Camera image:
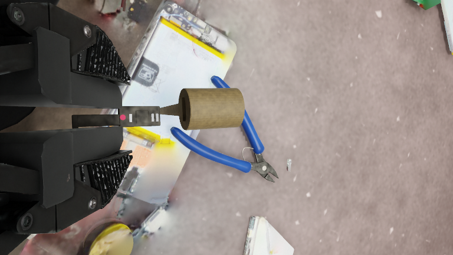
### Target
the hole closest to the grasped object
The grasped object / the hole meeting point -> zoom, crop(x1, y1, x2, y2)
crop(80, 70, 200, 190)
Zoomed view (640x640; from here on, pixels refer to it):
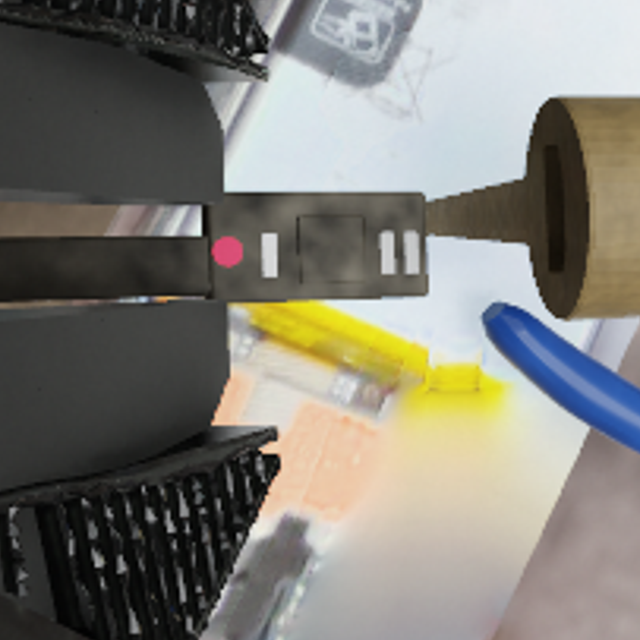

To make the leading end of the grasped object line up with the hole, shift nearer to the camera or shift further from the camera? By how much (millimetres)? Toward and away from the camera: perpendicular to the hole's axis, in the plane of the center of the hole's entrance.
8 mm nearer

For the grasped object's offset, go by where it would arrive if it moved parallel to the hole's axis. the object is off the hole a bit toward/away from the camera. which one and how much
away, 8 mm

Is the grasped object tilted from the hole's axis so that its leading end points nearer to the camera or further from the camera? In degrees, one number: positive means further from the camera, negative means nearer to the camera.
7

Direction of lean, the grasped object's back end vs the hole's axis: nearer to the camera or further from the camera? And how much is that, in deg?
7° nearer

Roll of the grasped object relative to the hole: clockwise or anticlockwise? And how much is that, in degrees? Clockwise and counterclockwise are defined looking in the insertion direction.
2° anticlockwise
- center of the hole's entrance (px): (554,209)
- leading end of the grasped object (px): (423,244)
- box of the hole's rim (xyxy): [543, 144, 565, 273]
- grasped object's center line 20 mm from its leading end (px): (258,247)
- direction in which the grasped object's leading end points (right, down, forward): [0.86, -0.03, 0.52]

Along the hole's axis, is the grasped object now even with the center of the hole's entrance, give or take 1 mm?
no
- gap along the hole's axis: 15 mm
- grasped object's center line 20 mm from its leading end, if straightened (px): (254,251)
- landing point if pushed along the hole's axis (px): (538,240)
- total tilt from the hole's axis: 7°
